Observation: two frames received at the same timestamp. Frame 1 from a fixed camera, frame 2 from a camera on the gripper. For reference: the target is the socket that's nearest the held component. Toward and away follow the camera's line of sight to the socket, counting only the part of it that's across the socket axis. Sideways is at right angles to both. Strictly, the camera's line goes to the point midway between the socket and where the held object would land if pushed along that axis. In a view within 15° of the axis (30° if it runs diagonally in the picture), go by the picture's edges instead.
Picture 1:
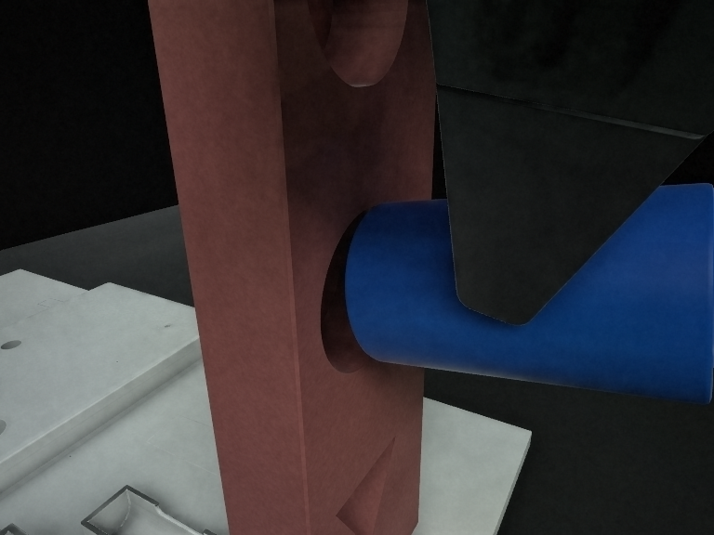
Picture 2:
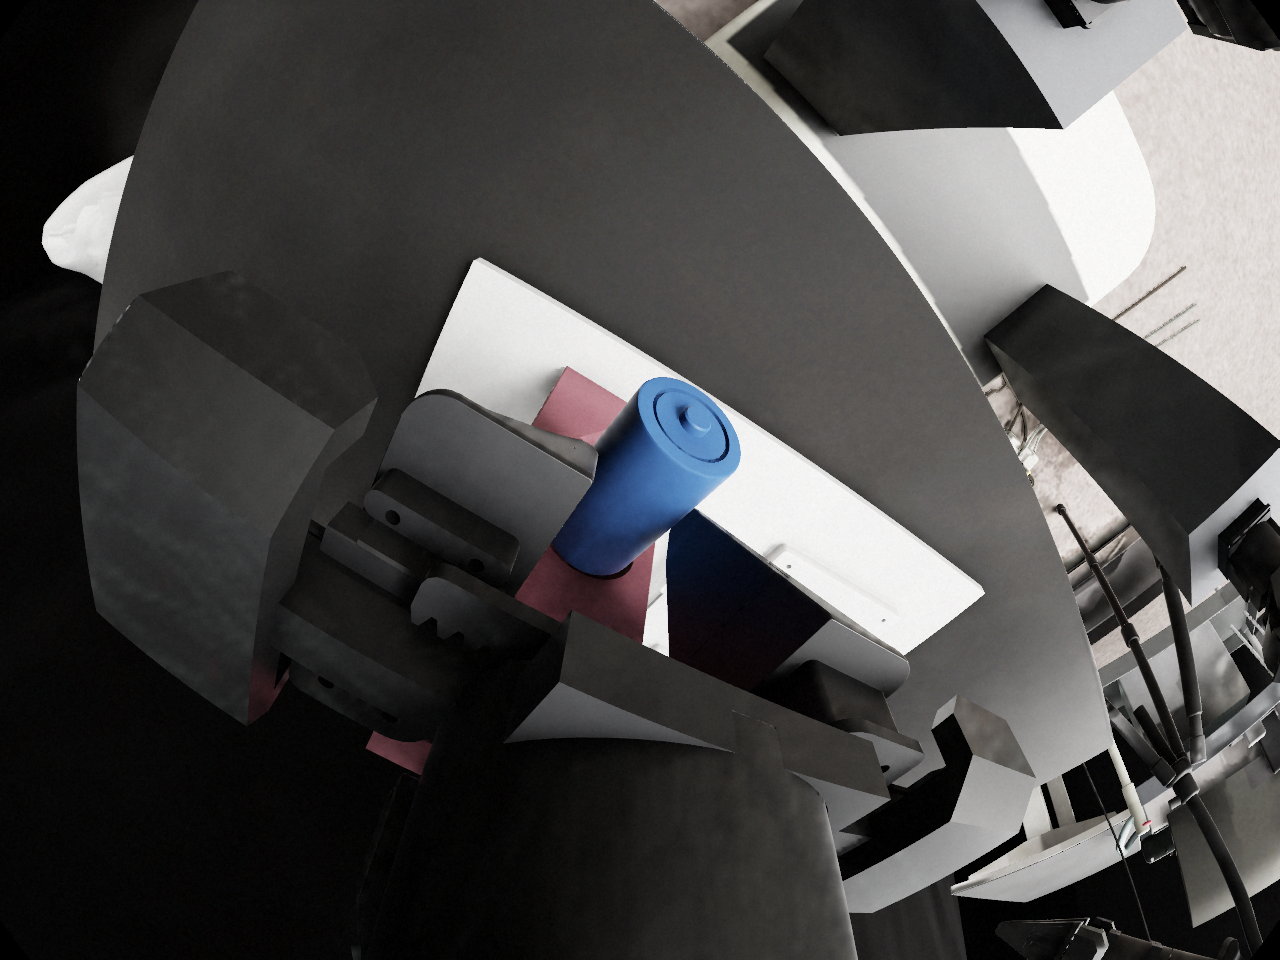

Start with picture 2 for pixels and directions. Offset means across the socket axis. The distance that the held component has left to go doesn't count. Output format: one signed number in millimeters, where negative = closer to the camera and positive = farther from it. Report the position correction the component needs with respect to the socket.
2.7
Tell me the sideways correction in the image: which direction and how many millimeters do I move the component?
Right, 0.6 mm
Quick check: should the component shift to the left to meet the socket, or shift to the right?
It should shift to the right.
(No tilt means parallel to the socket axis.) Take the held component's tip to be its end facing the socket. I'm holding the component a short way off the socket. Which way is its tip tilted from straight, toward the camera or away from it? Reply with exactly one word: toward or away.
away
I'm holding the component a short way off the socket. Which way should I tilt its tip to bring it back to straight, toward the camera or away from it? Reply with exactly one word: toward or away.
toward
